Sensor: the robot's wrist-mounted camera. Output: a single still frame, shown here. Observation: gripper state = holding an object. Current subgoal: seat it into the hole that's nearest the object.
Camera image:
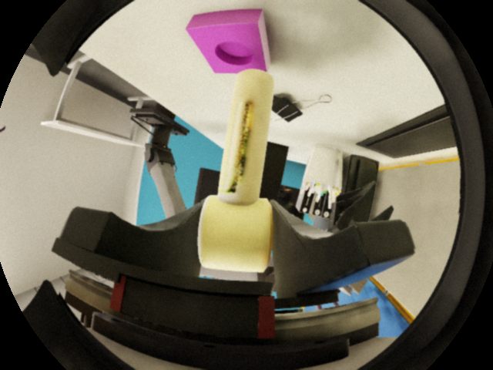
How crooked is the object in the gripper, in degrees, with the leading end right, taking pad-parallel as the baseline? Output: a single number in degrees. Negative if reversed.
3.7
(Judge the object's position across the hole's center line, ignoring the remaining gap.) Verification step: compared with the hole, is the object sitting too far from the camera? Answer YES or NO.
NO
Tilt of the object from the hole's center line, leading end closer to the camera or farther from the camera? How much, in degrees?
closer, 3.1°
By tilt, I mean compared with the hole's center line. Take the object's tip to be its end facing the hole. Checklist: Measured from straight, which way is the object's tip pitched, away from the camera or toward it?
The tip is pitched 3.1° toward the camera.
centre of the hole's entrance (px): (233, 54)
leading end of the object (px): (255, 76)
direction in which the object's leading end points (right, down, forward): [0.10, -0.99, -0.11]
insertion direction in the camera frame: [0.21, -0.98, -0.04]
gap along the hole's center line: 24.1 mm
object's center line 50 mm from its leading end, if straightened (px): (241, 133)
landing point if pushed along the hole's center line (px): (260, 55)
